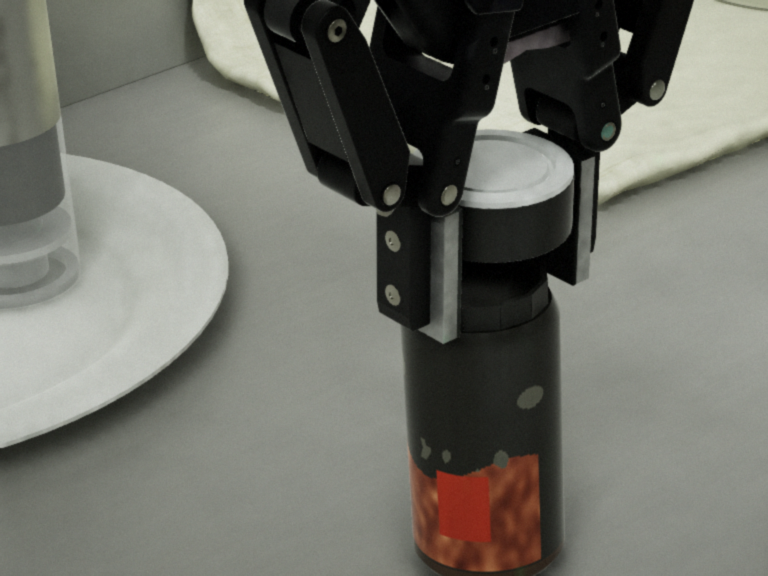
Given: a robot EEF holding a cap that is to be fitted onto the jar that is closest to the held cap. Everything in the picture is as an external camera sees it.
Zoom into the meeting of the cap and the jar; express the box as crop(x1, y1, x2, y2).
crop(340, 130, 610, 400)
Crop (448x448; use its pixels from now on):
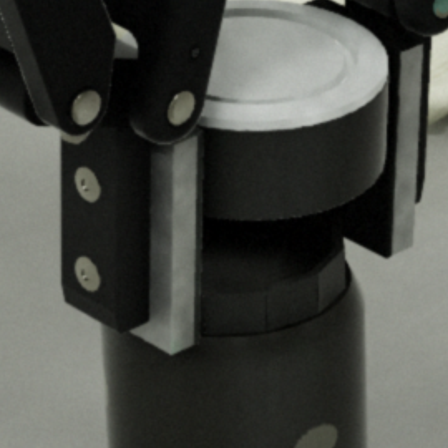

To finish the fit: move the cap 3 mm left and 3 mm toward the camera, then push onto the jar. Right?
No. Swing the cap's tail end 3° left, pivoting on its lower end. Then make that move, and guide it straight on.
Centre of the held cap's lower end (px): (248, 155)
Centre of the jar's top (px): (229, 239)
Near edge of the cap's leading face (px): (251, 221)
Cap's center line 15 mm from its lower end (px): (250, 67)
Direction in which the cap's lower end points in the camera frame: [0.01, 0.87, 0.49]
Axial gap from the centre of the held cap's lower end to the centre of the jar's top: 13 mm
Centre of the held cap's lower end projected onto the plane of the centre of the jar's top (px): (251, 230)
